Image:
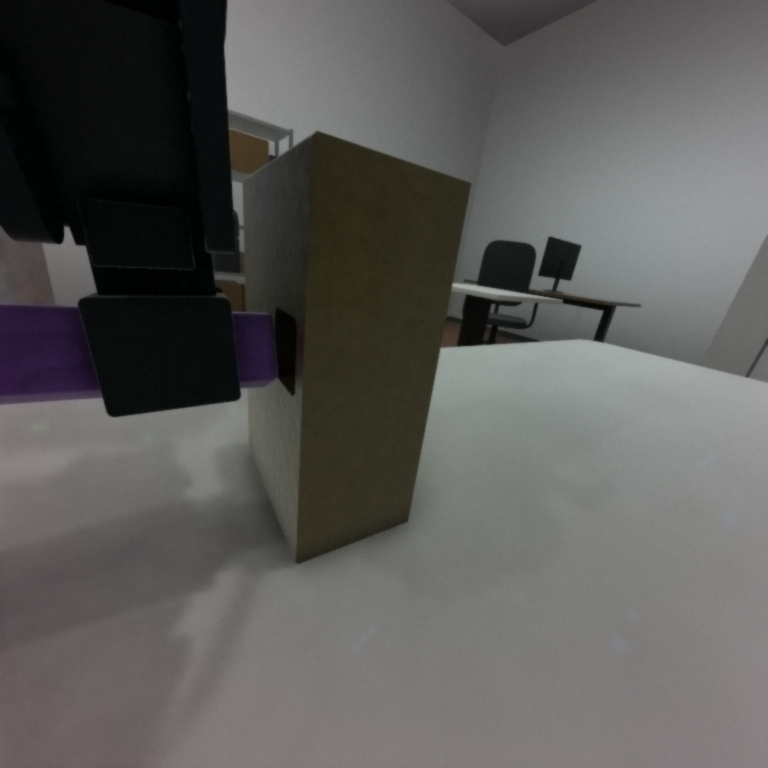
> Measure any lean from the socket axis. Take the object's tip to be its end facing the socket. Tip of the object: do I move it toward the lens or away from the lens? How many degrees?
Away from the lens, 4°
